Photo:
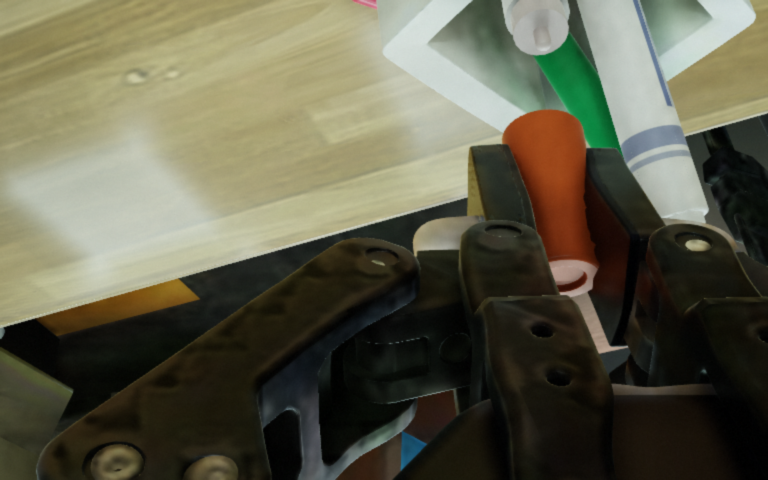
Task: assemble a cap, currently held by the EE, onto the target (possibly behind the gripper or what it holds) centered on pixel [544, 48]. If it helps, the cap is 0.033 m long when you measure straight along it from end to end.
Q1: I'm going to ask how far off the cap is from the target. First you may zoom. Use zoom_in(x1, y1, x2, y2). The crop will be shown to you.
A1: zoom_in(390, 0, 680, 290)
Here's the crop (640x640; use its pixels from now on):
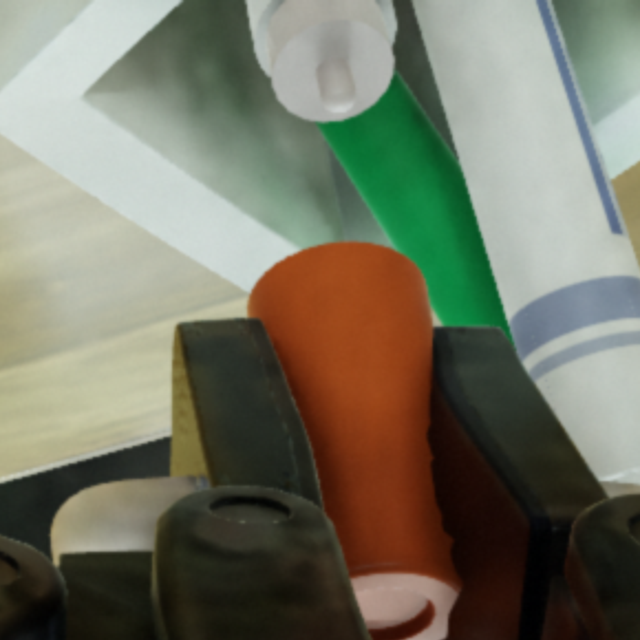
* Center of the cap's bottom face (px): (336, 299)
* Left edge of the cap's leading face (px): (248, 317)
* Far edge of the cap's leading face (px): (349, 352)
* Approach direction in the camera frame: [-0.07, -0.82, 0.57]
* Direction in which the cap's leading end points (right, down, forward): [0.00, -0.84, 0.55]
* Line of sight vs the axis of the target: 45°
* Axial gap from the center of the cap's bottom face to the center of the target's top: 25.6 mm
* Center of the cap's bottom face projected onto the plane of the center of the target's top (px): (290, 100)
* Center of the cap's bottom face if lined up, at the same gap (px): (390, 304)
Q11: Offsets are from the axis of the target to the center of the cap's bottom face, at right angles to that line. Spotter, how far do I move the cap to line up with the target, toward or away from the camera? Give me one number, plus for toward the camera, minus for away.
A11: -2.6 mm
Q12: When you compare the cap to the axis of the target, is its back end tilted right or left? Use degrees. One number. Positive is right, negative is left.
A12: -4
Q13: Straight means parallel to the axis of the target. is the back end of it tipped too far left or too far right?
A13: left
